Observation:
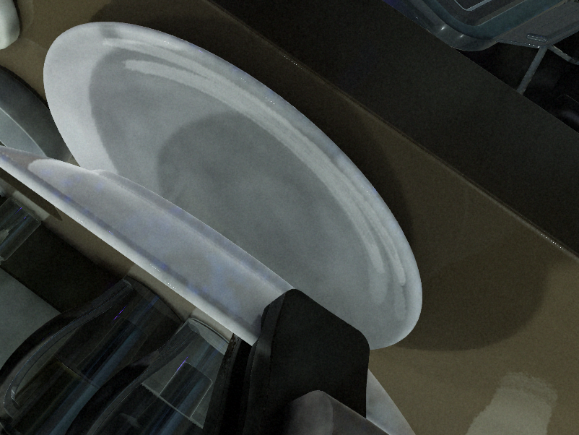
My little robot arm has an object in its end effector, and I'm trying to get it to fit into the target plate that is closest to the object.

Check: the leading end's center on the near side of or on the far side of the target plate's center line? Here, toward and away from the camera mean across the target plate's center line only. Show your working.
Leading end at (224, 269), target plate at (209, 231)
Gap along the axis ≈ 17.2 mm
Pushed straight in, it lands at (245, 240)
Its miss has a component of 14.1 px to the near side
Scale that way ≈ 0.79 px/mm
Offset = 14.1 / 0.79 = 17.8 mm
So: near side
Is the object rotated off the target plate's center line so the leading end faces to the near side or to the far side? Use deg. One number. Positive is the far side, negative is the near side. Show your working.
Leading end at (224, 269)
20 mm back along its center line: (198, 306)
If it were straight, that would be at (198, 304)
The difference has a component of 1.8 px to the far side
At about 0.46 px/mm, that's 1.8 / 0.46 = 3.9 mm
Its back end leans asin(3.9 / 20) = 11° that way, so its leading end points to the near side
So: -11
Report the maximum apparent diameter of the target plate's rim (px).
439
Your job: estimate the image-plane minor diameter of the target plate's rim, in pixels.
179
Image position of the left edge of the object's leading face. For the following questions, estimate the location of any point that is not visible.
(98, 179)
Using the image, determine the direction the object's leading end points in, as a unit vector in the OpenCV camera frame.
[0.58, -0.81, 0.08]
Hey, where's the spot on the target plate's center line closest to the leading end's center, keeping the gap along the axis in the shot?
(189, 257)
